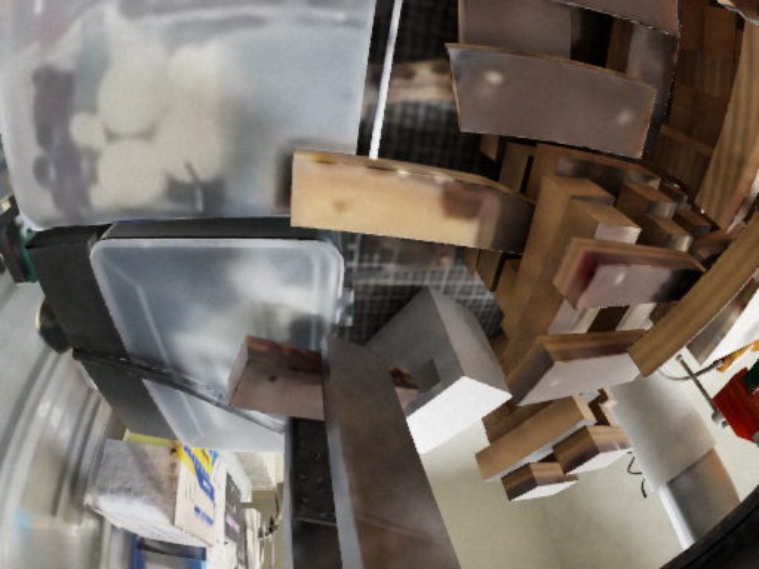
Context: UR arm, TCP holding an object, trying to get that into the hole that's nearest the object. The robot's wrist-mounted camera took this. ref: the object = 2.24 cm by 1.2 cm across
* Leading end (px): (398, 398)
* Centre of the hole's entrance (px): (418, 383)
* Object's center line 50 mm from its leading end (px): (284, 381)
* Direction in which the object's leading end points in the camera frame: [0.79, 0.29, 0.54]
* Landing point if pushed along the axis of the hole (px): (421, 405)
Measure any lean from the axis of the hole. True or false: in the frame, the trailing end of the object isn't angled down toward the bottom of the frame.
False
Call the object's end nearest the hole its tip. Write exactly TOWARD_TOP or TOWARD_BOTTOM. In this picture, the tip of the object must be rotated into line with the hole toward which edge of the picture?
TOWARD_BOTTOM
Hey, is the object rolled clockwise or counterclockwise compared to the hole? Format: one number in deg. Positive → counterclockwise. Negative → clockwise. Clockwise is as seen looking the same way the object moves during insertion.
+11
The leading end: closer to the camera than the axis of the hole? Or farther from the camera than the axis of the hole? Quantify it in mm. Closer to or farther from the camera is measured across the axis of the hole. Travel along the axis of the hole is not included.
Closer, 7 mm
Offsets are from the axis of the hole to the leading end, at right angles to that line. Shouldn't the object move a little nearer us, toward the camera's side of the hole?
No
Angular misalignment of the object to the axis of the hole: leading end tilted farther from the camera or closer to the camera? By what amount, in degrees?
Farther, 1 deg
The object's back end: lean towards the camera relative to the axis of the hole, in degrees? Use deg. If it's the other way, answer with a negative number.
+1
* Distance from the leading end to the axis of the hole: 11 mm
